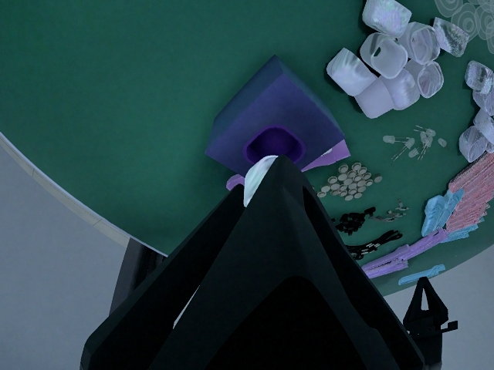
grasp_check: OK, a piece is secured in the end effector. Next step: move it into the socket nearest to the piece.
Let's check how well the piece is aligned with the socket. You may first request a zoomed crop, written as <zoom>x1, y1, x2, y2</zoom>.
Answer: <zoom>210, 100, 330, 220</zoom>
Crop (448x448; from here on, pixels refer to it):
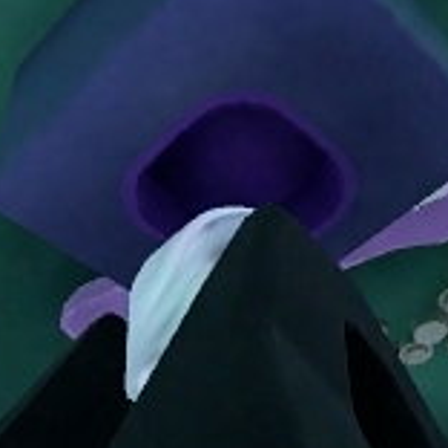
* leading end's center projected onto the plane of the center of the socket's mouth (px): (222, 195)
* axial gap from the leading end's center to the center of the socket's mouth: 0.0131 m
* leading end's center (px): (229, 268)
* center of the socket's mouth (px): (240, 192)
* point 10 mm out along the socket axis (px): (246, 247)
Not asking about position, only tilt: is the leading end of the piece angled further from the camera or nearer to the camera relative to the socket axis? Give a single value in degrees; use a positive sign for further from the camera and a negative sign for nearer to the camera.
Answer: 0
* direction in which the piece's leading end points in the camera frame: [0.01, -0.73, 0.68]
